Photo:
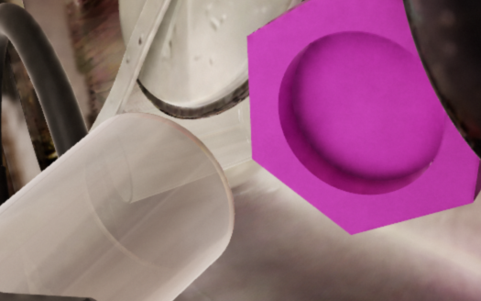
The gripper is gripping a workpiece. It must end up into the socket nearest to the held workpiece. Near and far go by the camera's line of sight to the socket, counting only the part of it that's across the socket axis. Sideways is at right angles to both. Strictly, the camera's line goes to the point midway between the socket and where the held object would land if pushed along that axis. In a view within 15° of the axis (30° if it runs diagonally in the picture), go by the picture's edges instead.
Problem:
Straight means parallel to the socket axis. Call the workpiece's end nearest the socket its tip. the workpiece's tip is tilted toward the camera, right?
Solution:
no
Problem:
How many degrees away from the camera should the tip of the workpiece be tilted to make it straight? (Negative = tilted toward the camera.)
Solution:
-5.0°
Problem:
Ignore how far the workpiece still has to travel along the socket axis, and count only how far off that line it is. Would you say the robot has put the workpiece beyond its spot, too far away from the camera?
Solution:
Yes
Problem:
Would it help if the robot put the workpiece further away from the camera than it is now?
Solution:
No
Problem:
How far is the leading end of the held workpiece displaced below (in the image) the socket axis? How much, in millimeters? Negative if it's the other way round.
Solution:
-27.5
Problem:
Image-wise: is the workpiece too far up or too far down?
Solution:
Too far up
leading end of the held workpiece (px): (155, 195)
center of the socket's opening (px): (355, 117)
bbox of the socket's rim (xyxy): [278, 31, 443, 194]
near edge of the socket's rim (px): (421, 63)
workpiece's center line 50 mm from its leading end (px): (73, 268)
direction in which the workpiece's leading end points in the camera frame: [0.48, -0.51, 0.71]
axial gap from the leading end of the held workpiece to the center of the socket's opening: 77.6 mm
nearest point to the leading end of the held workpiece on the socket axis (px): (261, 211)
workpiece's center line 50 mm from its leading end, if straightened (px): (62, 269)
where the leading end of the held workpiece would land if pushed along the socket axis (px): (259, 111)
